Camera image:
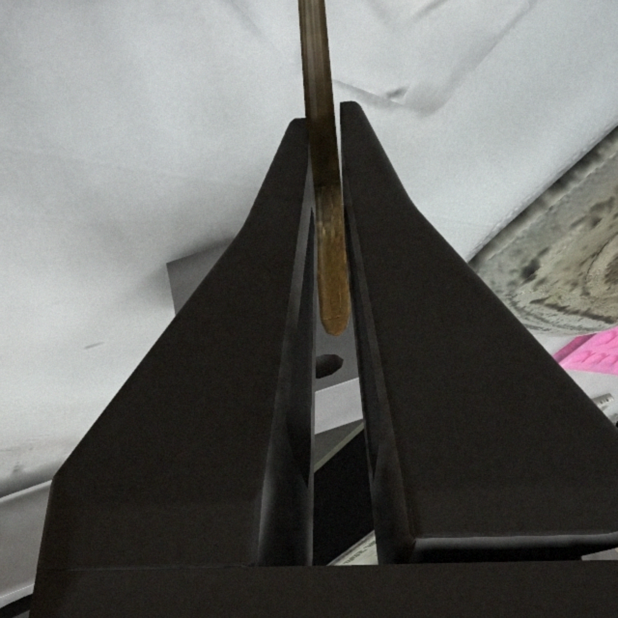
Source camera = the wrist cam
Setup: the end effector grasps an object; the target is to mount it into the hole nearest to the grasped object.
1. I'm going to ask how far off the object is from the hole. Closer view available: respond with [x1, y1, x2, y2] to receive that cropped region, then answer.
[270, 260, 420, 410]
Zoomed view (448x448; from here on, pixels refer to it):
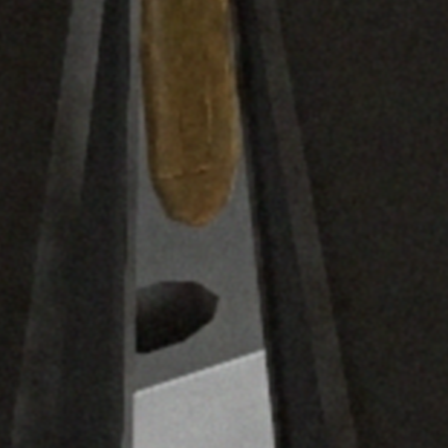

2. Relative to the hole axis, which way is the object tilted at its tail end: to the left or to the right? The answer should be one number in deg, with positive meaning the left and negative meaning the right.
-5

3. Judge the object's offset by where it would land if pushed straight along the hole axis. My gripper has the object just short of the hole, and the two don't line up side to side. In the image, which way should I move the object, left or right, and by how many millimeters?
Left, 6.7 mm

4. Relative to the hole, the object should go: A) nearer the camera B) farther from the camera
B

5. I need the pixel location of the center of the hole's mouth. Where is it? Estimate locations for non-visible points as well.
(155, 316)

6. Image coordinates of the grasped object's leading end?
(198, 218)

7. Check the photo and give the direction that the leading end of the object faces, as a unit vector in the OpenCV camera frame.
[0.08, 0.53, 0.84]

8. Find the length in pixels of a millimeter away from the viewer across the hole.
8.8

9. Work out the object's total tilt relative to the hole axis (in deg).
5°
